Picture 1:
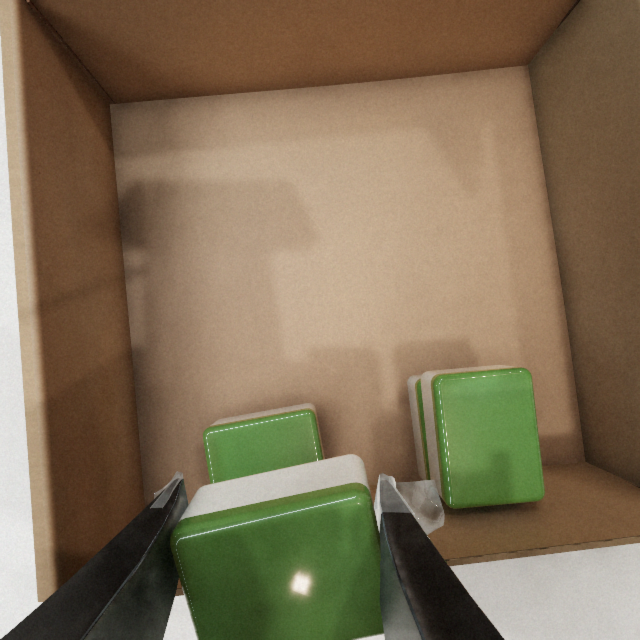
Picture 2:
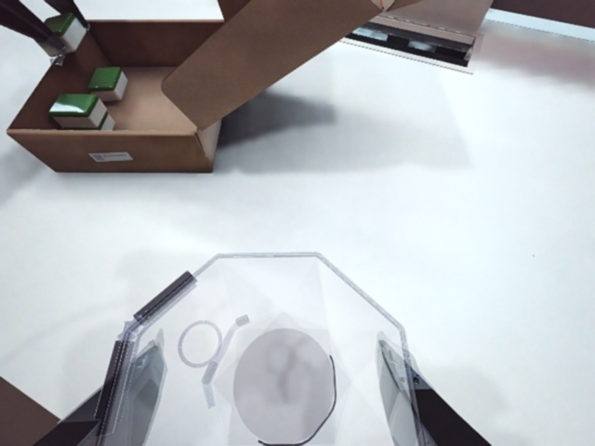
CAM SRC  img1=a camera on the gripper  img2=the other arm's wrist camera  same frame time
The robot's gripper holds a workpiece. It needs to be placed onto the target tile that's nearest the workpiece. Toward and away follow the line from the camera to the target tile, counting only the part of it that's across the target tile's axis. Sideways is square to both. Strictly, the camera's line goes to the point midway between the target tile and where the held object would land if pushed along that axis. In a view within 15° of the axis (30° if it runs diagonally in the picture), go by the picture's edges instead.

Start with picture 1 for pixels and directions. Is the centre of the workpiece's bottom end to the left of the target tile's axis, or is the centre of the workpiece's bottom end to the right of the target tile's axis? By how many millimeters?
13.5 mm right
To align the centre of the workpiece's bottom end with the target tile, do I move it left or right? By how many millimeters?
13.5 mm left
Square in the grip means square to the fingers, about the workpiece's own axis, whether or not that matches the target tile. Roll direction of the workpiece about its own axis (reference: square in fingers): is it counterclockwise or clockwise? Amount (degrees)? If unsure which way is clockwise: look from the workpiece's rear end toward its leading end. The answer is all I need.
13 deg counterclockwise
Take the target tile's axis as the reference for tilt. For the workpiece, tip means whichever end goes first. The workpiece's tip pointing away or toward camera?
toward
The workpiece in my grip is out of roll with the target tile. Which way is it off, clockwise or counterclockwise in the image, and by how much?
Counterclockwise, by 3°.
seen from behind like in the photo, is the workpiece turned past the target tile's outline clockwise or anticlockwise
anticlockwise
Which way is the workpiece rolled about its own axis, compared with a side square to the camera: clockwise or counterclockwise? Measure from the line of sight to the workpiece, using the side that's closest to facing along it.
counterclockwise
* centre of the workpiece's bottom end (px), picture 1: (292, 524)
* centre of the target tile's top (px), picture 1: (264, 463)
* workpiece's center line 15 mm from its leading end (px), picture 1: (286, 564)
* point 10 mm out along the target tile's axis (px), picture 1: (260, 471)
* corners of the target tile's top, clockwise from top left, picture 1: (200, 430), (314, 410), (328, 496), (214, 516)
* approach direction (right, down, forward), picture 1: [0.00, 0.05, 1.00]
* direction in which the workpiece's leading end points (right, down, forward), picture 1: [0.01, -0.11, 0.99]
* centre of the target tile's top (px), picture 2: (103, 76)
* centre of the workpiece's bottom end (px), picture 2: (69, 45)
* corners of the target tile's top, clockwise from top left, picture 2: (95, 67), (120, 66), (111, 87), (86, 88)
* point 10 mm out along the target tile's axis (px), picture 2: (98, 69)
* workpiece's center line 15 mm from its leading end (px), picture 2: (57, 30)
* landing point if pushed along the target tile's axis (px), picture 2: (97, 83)
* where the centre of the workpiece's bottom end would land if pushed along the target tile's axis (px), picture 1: (300, 469)
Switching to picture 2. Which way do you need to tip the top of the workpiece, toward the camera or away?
toward
